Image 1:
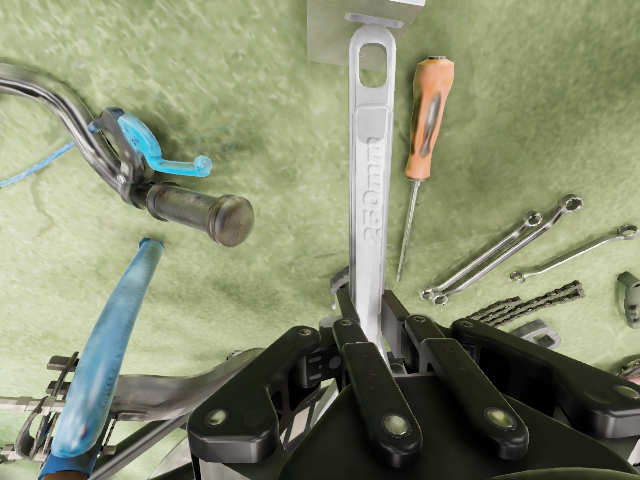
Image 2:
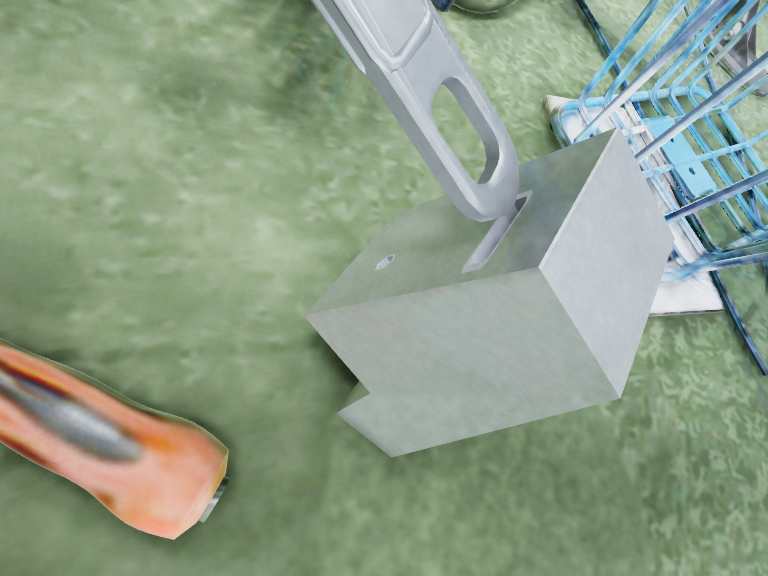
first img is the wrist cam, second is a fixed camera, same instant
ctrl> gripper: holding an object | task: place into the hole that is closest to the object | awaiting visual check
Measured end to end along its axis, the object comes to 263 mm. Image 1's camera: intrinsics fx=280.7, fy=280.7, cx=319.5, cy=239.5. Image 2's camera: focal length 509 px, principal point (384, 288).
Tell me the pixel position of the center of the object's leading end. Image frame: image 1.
(372, 24)

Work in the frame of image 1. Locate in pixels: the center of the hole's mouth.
(373, 20)

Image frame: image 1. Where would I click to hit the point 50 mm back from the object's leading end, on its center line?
(369, 127)

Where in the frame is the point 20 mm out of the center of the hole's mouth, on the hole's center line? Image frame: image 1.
(367, 62)

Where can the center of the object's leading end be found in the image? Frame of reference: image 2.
(507, 206)

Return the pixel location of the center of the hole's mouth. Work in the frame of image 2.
(498, 229)

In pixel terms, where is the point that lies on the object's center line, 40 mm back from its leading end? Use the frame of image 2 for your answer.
(406, 45)

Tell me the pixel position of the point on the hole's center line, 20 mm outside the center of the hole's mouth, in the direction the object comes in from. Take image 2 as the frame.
(452, 156)

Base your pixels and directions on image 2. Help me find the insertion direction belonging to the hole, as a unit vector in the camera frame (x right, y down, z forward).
[0.58, 0.75, 0.34]

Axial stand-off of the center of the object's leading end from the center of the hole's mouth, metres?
0.004 m

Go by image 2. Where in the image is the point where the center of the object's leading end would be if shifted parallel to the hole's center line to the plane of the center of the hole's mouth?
(516, 221)

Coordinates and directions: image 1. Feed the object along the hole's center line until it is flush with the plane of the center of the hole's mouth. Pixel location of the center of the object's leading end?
(373, 15)

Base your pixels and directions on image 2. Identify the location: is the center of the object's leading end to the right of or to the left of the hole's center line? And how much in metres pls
Right, 0.004 m

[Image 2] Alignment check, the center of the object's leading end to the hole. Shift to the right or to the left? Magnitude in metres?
Left, 0.004 m

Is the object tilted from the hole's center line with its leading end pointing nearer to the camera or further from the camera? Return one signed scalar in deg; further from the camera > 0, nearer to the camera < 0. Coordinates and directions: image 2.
8

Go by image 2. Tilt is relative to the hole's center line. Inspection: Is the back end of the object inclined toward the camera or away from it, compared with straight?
The back end is inclined 8° toward the camera.

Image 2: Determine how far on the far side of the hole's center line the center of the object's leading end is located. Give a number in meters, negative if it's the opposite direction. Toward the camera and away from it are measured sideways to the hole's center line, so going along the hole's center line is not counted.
-0.002

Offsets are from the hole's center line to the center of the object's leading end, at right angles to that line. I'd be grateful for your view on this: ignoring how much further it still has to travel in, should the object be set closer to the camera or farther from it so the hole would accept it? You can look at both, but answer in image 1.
farther
